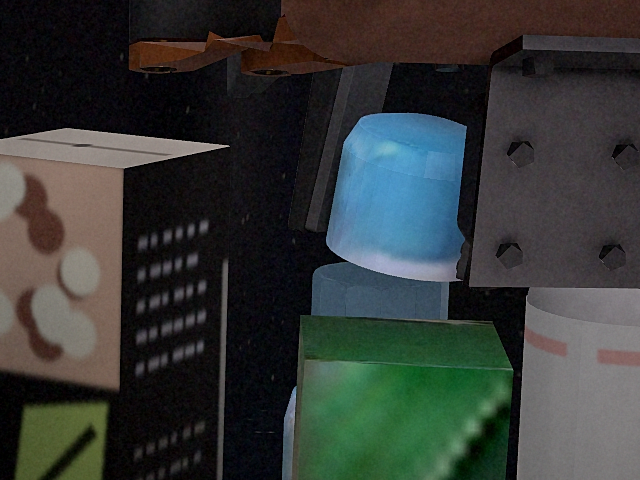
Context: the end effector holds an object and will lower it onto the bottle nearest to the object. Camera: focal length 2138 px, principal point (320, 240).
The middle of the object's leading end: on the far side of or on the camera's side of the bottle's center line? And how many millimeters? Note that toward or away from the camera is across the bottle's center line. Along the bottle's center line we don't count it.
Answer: 3.0 mm to the camera's side
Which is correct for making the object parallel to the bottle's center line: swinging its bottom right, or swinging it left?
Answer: right
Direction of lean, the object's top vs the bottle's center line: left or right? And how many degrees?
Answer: 8 degrees right
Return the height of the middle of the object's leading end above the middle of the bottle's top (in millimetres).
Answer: 5.8
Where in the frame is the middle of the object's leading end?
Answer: (405, 253)
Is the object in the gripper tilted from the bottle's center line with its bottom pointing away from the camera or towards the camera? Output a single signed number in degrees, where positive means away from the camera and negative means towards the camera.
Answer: 7
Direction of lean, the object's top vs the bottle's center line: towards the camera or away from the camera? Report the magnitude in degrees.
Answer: 7 degrees towards
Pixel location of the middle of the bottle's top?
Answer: (381, 273)
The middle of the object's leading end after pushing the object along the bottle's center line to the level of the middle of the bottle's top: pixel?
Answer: (404, 277)
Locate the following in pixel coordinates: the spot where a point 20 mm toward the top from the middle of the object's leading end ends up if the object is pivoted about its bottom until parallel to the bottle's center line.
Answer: (408, 171)
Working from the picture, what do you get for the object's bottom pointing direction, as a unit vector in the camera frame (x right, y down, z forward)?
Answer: [-0.16, 0.94, 0.29]
